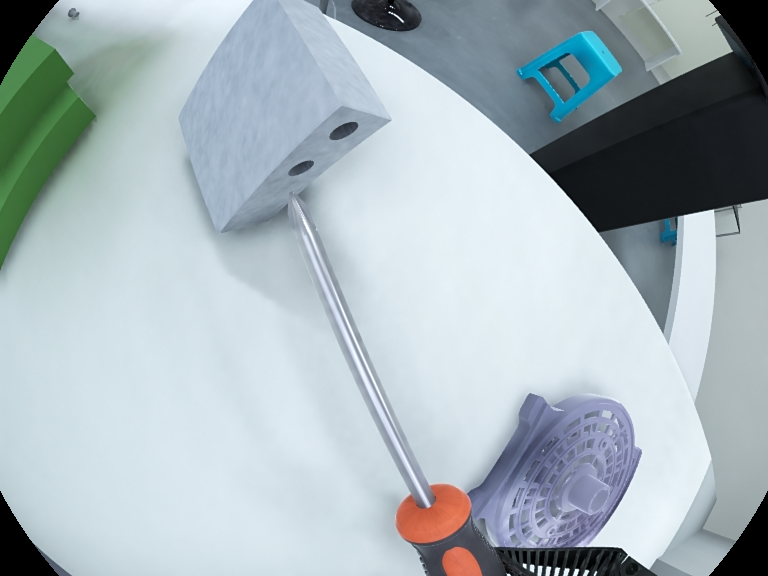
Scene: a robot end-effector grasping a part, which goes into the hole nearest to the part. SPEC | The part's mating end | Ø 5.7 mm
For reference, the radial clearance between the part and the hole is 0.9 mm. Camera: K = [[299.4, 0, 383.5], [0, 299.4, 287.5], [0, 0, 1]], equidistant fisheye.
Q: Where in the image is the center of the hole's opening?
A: (301, 168)

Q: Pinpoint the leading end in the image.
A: (291, 192)

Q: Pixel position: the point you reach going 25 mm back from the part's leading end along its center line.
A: (326, 285)

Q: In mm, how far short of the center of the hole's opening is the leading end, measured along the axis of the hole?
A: 6 mm

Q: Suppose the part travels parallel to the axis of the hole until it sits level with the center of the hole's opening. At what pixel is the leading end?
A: (282, 173)

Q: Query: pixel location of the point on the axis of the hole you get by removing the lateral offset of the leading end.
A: (310, 187)

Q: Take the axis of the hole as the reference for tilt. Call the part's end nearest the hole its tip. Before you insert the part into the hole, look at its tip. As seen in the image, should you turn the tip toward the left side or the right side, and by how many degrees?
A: The left side, 5 degrees

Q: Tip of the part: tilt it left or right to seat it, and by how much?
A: Left by 5°

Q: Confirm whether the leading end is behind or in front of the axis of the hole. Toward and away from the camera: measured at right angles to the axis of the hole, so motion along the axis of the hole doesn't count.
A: in front

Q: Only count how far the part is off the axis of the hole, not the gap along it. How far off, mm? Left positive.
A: 5 mm

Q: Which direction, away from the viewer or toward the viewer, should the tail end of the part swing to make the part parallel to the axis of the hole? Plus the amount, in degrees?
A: 5° away

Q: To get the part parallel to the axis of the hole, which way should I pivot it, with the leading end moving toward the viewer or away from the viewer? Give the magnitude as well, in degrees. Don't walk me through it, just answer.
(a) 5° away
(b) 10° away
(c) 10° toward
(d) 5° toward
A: d
